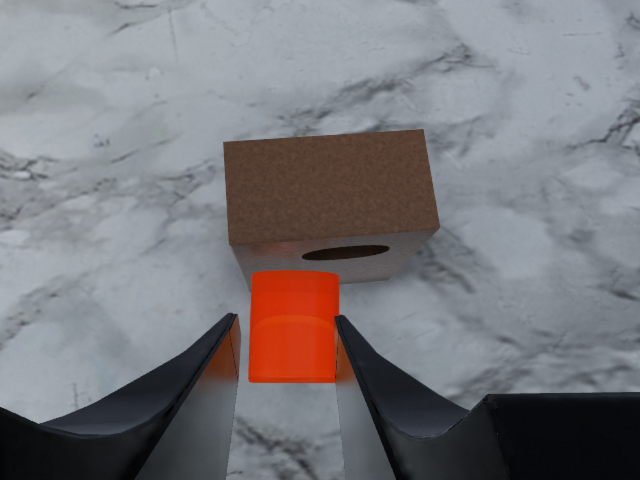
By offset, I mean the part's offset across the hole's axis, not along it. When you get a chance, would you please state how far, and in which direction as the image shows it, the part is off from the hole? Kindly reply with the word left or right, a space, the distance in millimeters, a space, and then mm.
left 15.9 mm
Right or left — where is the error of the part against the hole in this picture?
Left
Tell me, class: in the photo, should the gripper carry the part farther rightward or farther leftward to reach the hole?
It should carry it farther rightward.
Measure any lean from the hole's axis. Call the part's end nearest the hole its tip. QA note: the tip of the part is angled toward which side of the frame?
Right
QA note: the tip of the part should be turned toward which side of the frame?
Left
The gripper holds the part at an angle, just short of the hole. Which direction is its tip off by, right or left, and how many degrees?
Right, 6 degrees
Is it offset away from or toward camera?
Toward
